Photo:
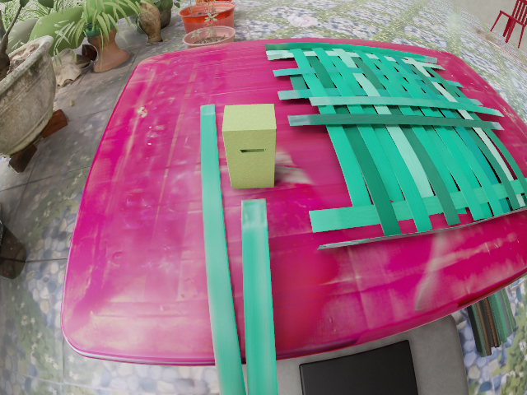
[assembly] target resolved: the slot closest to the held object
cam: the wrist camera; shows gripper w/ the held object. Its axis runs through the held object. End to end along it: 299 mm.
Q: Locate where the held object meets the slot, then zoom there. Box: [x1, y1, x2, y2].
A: [160, 130, 310, 280]
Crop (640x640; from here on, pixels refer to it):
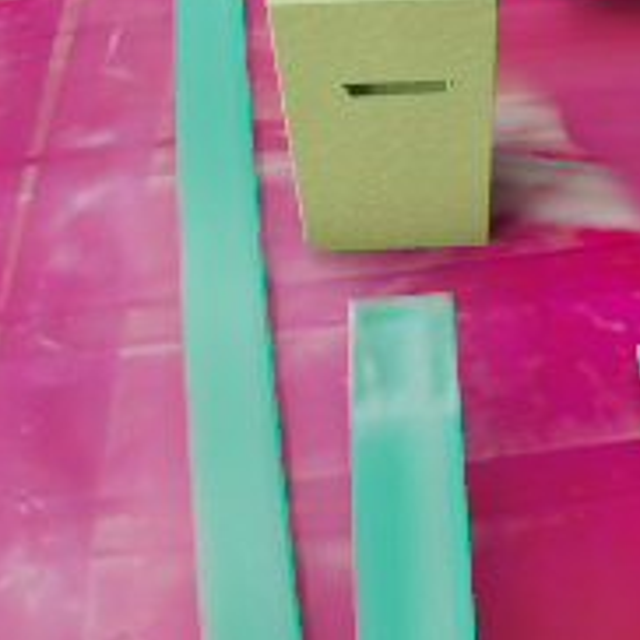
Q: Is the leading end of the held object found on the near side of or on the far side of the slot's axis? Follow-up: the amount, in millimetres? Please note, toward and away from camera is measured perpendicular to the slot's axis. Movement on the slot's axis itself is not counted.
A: far side, 14.1 mm
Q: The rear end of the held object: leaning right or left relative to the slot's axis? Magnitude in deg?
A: right, 1 deg
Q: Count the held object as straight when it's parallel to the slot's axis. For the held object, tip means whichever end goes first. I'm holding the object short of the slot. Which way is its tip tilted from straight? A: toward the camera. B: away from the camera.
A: A
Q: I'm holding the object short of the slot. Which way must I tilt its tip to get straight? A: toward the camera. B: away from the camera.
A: B
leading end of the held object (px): (399, 294)
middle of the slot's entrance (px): (398, 88)
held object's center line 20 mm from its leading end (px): (404, 417)
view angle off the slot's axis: 45 deg
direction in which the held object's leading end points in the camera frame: [-0.05, -0.86, 0.51]
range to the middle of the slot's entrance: 17.7 cm
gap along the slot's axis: 29.0 mm
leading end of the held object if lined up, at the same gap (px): (401, 237)
